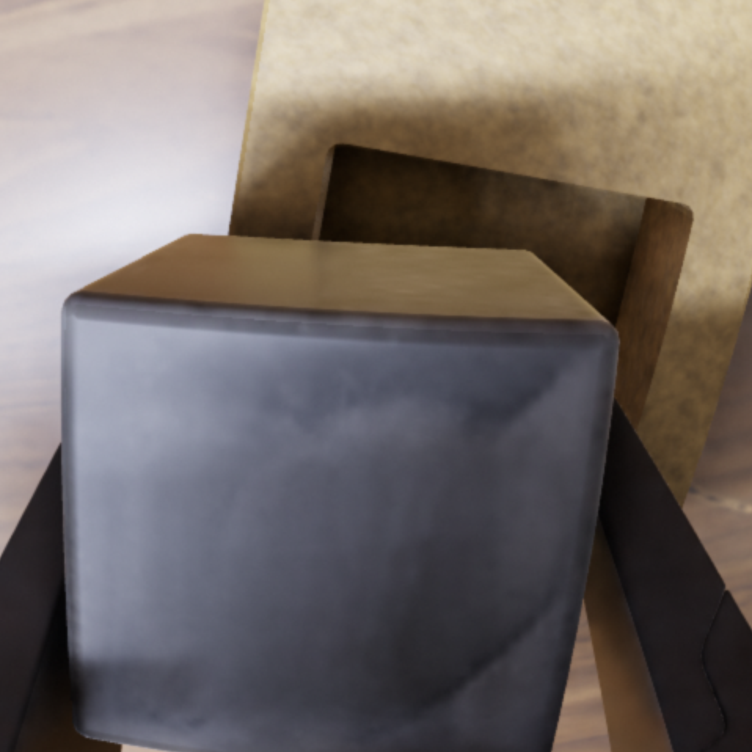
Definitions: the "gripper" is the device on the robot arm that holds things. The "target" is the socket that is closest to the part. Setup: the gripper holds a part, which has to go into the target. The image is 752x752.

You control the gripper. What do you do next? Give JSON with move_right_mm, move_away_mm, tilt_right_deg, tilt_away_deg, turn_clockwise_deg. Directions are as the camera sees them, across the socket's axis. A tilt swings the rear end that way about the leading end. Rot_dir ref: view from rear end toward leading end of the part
{"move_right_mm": 20.7, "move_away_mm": -7.0, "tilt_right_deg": -1, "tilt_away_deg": 6, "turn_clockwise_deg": 8}
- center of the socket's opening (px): (479, 355)
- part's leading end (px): (348, 412)
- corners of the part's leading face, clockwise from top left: (182, 231), (535, 249), (501, 572), (175, 548)
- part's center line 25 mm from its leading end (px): (338, 472)
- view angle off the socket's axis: 21 deg
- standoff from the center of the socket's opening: 0.37 cm
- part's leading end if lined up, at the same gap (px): (481, 363)
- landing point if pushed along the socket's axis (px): (349, 403)
